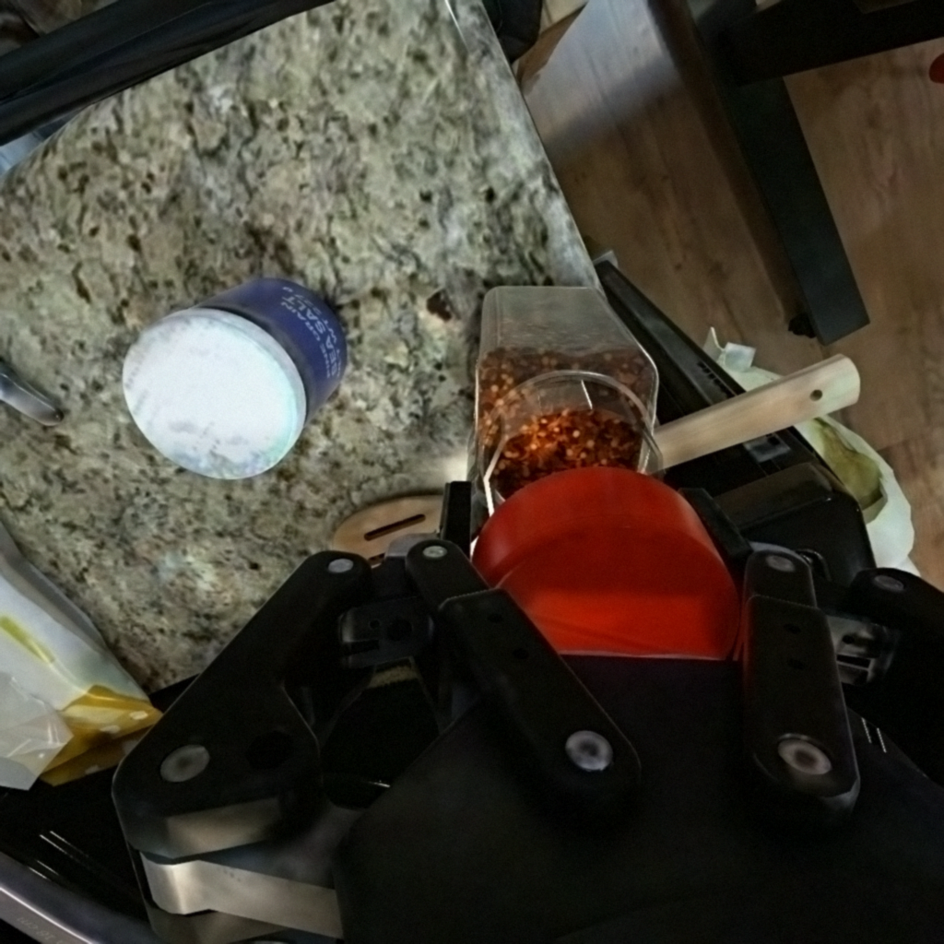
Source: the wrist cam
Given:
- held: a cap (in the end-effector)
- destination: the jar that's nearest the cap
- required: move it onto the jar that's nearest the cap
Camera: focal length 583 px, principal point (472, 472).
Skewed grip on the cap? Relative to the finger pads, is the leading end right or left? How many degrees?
Right, 1°

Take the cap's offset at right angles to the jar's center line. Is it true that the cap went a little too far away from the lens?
Yes

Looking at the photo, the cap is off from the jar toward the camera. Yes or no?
No
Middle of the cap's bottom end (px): (587, 569)
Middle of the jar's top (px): (573, 488)
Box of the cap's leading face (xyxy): [472, 466, 707, 655]
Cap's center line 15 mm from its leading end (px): (597, 612)
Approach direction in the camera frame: [0.04, -0.48, 0.88]
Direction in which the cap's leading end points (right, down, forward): [0.03, -0.47, 0.88]
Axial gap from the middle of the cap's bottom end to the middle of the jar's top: 28 mm
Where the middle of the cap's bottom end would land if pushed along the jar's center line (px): (573, 507)
